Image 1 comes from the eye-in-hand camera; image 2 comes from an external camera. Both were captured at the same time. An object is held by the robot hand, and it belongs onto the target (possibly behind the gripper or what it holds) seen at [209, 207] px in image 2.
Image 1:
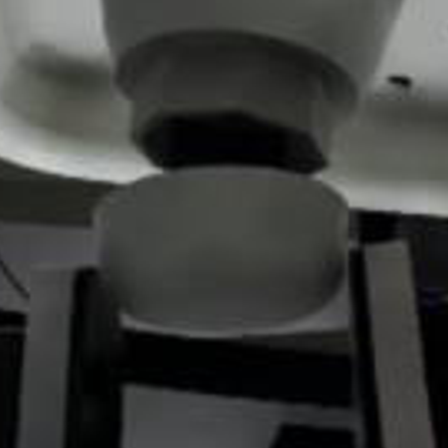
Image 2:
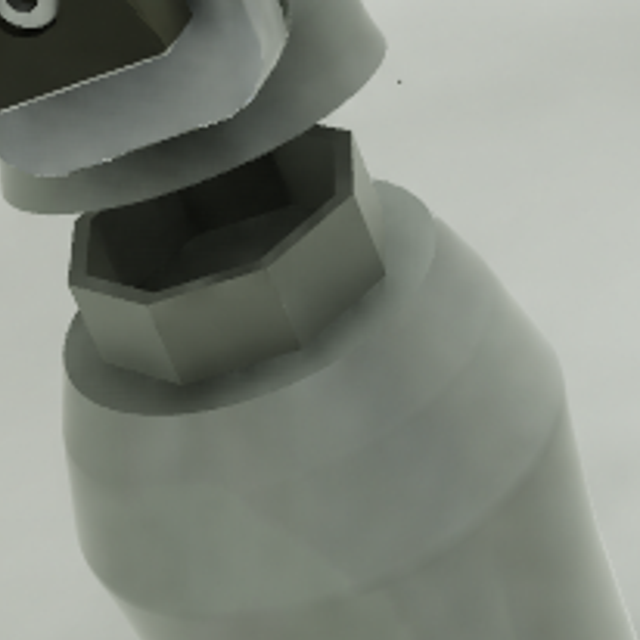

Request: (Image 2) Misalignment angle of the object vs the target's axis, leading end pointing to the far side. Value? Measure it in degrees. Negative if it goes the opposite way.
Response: -9

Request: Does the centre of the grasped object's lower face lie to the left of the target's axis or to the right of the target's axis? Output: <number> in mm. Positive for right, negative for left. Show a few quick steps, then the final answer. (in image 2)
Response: Leading end at (190, 114), target at (209, 207)
Gap along the axis ≈ 8.1 mm
Pushed straight on, it lands at (228, 203)
Its miss has a component of 19.2 px right
Scale that way ≈ 13.62 px/mm
Offset = 19.2 / 13.62 = 1.4 mm
Answer: 1.4
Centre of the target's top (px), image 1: (228, 151)
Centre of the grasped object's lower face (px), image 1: (221, 220)
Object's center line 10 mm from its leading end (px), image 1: (223, 302)
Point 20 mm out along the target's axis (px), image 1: (206, 316)
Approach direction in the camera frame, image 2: [0.43, 0.75, 0.51]
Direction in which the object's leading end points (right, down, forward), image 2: [0.40, 0.83, 0.38]
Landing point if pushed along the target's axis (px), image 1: (229, 157)

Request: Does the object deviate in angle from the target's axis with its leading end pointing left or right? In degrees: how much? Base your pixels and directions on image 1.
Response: Left, 8°

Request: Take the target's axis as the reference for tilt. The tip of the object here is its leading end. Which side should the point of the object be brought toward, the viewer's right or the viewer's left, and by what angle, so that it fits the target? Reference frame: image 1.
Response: The viewer's right, 8°

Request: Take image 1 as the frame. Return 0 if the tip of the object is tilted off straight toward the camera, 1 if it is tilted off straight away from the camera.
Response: 1
